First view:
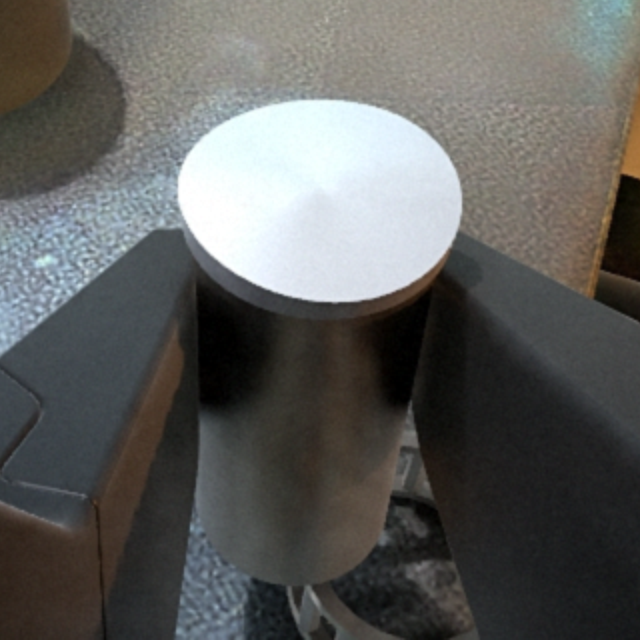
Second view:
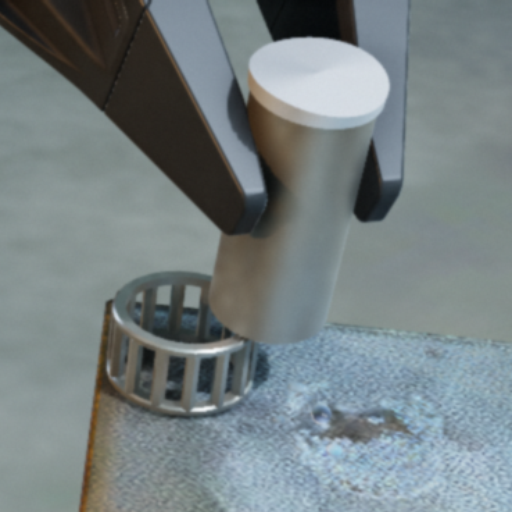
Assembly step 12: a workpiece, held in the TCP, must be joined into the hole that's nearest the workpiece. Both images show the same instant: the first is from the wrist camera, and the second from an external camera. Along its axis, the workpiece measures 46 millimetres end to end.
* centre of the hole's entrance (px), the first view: (413, 538)
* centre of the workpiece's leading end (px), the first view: (290, 497)
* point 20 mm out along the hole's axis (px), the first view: (447, 452)
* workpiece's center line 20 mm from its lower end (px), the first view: (300, 384)
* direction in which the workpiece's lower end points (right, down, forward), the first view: [0.01, 0.72, 0.69]
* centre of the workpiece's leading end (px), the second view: (267, 308)
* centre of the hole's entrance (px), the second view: (187, 309)
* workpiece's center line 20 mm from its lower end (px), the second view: (289, 210)
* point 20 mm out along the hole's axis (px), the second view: (199, 204)
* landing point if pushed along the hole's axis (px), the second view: (266, 314)
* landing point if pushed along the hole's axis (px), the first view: (289, 501)
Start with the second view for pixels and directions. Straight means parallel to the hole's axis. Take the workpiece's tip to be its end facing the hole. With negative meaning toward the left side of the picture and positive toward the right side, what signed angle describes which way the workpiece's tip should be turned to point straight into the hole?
+3°
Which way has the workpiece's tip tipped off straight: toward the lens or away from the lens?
Away from the lens, by 6°.
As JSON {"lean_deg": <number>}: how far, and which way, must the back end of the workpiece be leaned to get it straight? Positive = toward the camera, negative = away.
{"lean_deg": -6}
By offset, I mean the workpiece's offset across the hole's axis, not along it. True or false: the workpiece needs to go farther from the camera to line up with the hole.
False
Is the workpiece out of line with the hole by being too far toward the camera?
No
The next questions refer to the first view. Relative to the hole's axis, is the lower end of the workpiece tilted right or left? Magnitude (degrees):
3° right
